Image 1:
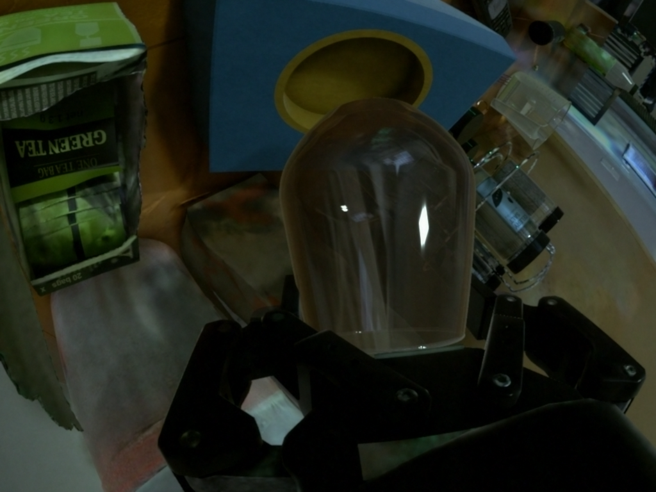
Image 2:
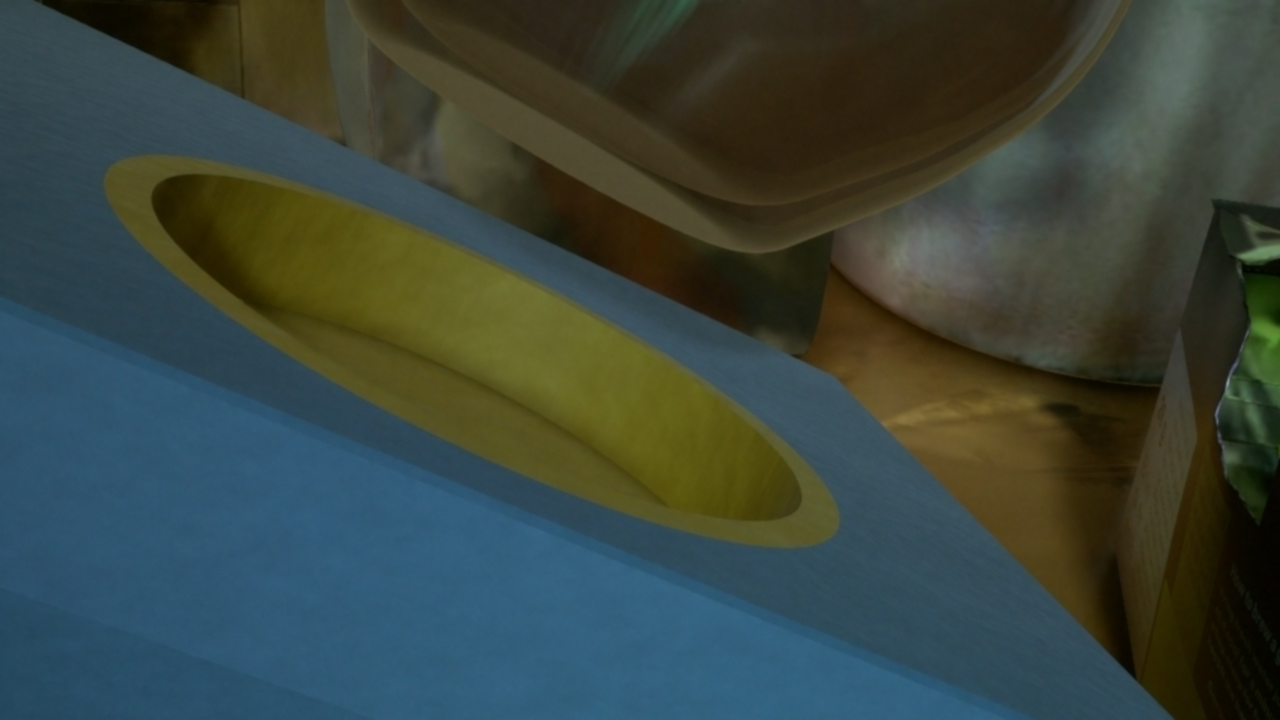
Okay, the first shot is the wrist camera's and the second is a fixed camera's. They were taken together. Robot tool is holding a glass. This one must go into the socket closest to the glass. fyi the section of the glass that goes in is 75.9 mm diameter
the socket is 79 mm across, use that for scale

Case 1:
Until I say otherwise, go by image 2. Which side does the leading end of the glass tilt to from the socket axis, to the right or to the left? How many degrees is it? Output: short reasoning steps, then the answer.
Leading end at (555, 147)
10 mm back along its center line: (599, 67)
If it were straight, that would be at (596, 64)
The difference has a component of 5.0 px to the right
At about 9.25 px/mm, that's 5.0 / 9.25 = 0.5 mm
Its rear end leans asin(0.5 / 10) = 3° that way, so its leading end points to the left
Answer: 3 degrees left

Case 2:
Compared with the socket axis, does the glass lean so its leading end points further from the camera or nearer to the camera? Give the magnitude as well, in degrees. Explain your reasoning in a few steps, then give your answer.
If it were straight, the glass would be seen about 85° from end-on
It's seen about 96° from end-on
Its rear end leans 96 - 85 = 11° further from the camera, so its leading end points nearer to the camera
Answer: 11 degrees nearer

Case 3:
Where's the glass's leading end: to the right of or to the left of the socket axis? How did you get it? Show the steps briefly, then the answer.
Leading end at (555, 147), socket at (493, 334)
Gap along the axis ≈ 22.2 mm
Pushed straight in, it lands at (468, 324)
Its miss has a component of 26.9 px to the left
Scale that way ≈ 8.89 px/mm
Offset = 26.9 / 8.89 = 3.0 mm
Answer: left

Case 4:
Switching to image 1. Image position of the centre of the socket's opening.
(355, 92)

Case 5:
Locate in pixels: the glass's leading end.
(371, 123)

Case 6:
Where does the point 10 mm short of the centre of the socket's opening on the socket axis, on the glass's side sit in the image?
(359, 106)

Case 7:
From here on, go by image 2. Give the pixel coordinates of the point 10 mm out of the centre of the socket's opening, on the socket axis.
(532, 256)

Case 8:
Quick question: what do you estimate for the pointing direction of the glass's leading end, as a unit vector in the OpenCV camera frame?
[-0.49, 0.87, 0.01]

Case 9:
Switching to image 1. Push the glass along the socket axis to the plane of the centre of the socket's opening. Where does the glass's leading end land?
(361, 92)
